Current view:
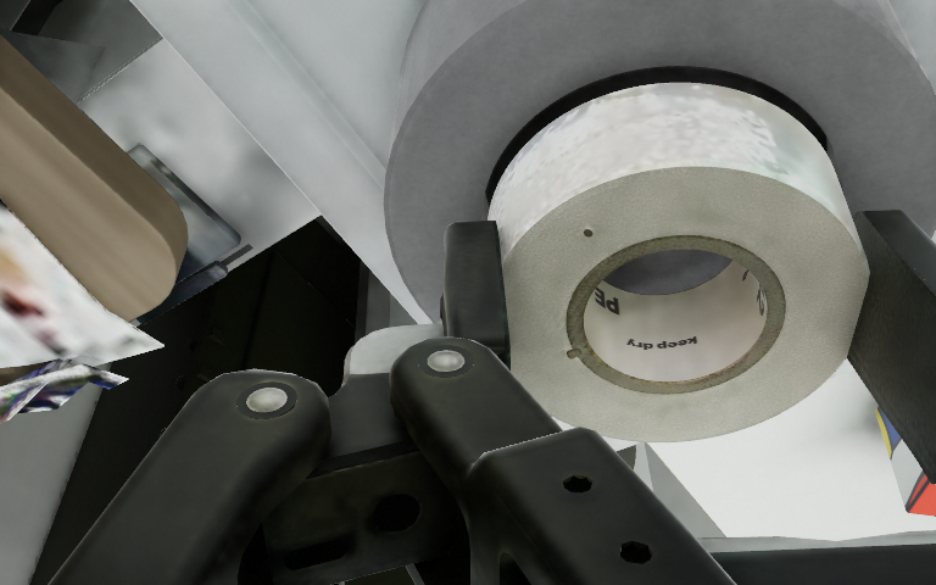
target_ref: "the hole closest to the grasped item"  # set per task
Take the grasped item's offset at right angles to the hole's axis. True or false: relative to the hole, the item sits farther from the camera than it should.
False
